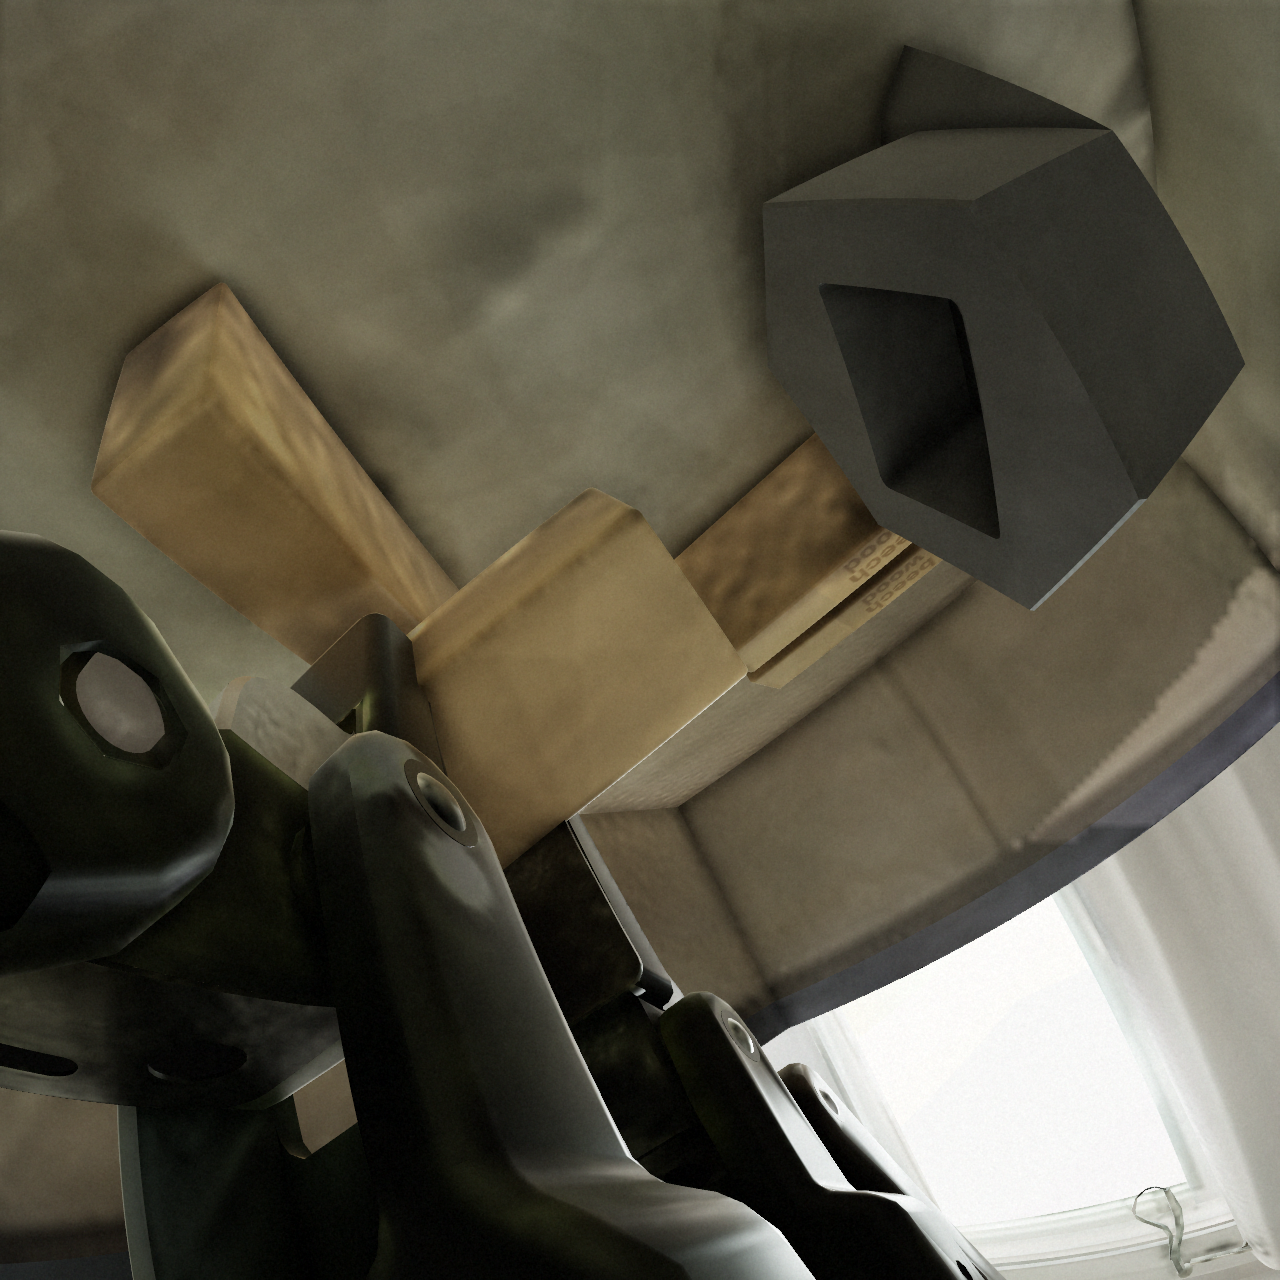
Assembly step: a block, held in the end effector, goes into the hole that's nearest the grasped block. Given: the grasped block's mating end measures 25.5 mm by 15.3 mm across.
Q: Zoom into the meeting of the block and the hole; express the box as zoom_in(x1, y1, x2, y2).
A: zoom_in(290, 150, 1050, 910)
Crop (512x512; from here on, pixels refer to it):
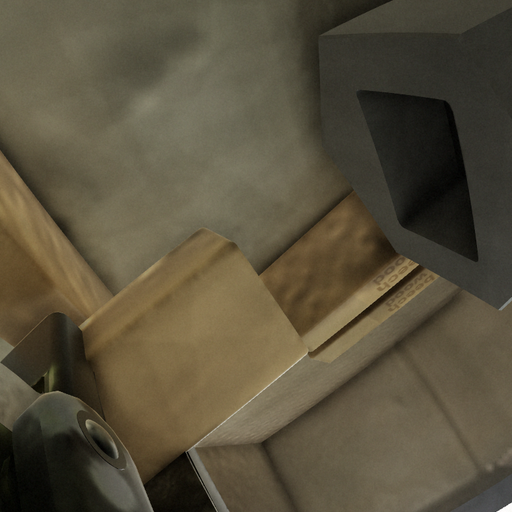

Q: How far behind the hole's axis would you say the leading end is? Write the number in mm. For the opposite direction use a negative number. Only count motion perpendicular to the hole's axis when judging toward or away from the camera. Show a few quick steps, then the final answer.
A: Leading end at (257, 287), hole at (420, 175)
Gap along the axis ≈ 32.4 mm
Pushed straight in, it lands at (390, 183)
Its miss has a component of 29.3 px away from the viewer
Scale that way ≈ 2.9 px/mm
Offset = 29.3 / 2.9 = 10.1 mm
Answer: +10.1

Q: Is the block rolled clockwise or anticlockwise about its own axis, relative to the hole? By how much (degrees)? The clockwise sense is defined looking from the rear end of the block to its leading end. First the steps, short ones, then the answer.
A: Across its leading end, its midline runs from (216, 230) to (291, 336)
Matched to the hole, that would run from (221, 233) to (286, 332)
So it's rolled about 8° anticlockwise
Answer: 8° anticlockwise

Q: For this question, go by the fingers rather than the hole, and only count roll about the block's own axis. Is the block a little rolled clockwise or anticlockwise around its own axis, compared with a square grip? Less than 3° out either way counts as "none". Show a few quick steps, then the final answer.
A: Across its leading end, its midline runs from (216, 230) to (291, 336)
Square in the fingers, that would run from (217, 231) to (290, 335)
So it's rolled about 2° anticlockwise
Answer: none

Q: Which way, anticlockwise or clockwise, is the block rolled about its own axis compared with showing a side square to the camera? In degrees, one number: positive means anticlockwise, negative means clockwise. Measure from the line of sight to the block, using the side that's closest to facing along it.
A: -30
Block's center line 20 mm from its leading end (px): (166, 364)
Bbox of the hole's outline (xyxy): [353, 88, 479, 264]
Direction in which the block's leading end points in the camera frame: [0.76, -0.65, 0.06]
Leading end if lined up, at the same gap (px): (274, 292)
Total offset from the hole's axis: 10.3 mm
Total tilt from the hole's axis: 2°
